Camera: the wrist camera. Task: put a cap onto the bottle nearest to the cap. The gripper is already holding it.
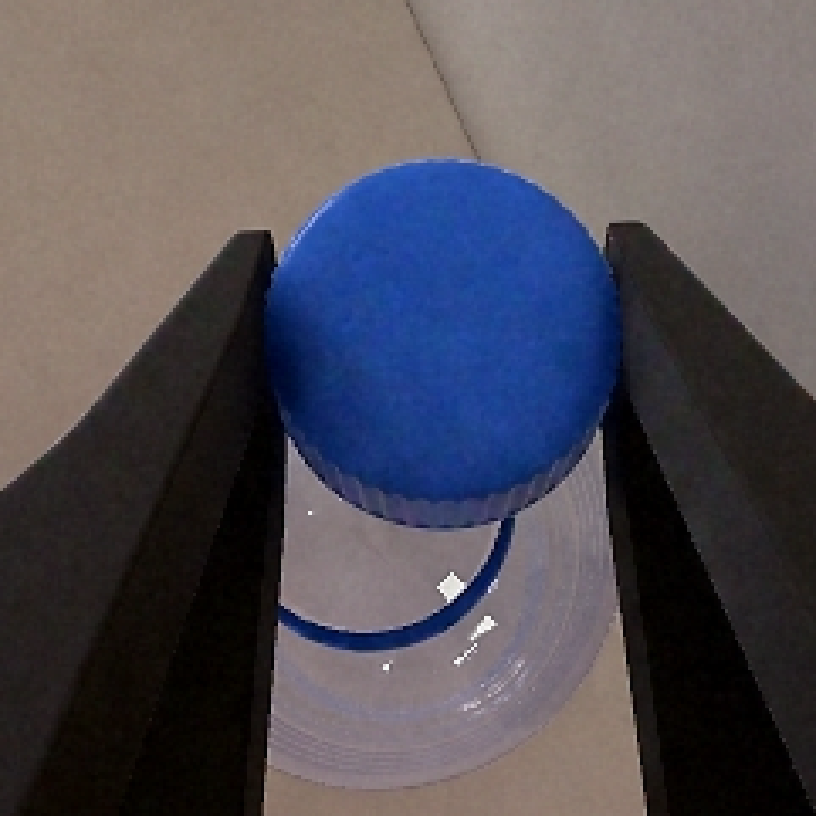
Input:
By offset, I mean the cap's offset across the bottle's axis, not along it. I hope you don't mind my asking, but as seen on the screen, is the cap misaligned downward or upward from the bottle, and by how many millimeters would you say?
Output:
Upward, 10 mm

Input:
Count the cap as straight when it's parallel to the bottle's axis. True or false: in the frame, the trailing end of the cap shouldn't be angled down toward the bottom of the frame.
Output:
False

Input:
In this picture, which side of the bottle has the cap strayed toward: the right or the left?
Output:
It has strayed toward the right.
